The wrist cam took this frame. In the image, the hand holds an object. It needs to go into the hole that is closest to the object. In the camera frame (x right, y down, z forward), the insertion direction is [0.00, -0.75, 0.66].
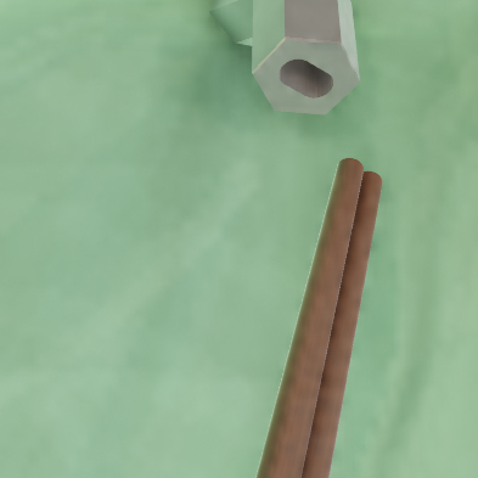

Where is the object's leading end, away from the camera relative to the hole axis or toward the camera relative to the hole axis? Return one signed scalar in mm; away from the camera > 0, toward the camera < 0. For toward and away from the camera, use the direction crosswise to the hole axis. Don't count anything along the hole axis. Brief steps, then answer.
Leading end at x=360, y=171, hole at x=306, y=79
Gap along the axis ≈ 24.5 mm
Pushed straight in, it lands at x=350, y=65
Its miss has a component of 10.1 px toward the camera
Scale that way ≈ 4.47 px/mm
Offset = 10.1 / 4.47 = 2.3 mm
Answer: -2.3

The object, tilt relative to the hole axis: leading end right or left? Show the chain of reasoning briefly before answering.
Leading end at x=360, y=171
30 mm back along its center line: x=322, y=345
If it were straight, that would be at x=377, y=344
The difference has a component of 55.5 px left
At about 7.83 px/mm, that's 55.5 / 7.83 = 7.1 mm
Its rear end leans asin(7.1 / 30) = 14° that way, so its leading end points right
Answer: Right

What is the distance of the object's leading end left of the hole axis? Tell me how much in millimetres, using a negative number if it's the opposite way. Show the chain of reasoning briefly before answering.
Leading end at x=360, y=171, hole at x=306, y=79
Gap along the axis ≈ 24.5 mm
Pushed straight in, it lands at x=350, y=65
Its miss has a component of 44.9 px right
Scale that way ≈ 5.86 px/mm
Offset = 44.9 / 5.86 = 7.7 mm
Answer: -7.7

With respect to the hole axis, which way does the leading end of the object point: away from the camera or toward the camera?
Toward
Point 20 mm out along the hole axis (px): x=310, y=163
